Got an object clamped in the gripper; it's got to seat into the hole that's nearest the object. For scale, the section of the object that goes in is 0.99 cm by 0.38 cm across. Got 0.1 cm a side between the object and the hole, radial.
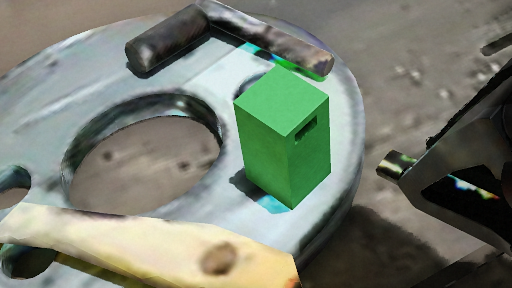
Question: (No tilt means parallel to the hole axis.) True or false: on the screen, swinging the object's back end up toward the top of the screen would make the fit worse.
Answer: True
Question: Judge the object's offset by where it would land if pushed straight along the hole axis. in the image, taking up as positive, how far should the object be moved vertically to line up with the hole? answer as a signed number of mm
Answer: -5.3 mm
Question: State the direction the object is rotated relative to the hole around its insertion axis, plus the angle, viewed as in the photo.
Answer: counterclockwise, 8°
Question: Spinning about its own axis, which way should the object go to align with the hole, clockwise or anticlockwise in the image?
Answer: It should go clockwise.
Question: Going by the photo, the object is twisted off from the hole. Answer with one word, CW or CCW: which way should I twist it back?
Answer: CW
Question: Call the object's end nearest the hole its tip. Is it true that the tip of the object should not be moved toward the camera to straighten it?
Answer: No
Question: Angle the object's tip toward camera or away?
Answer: toward
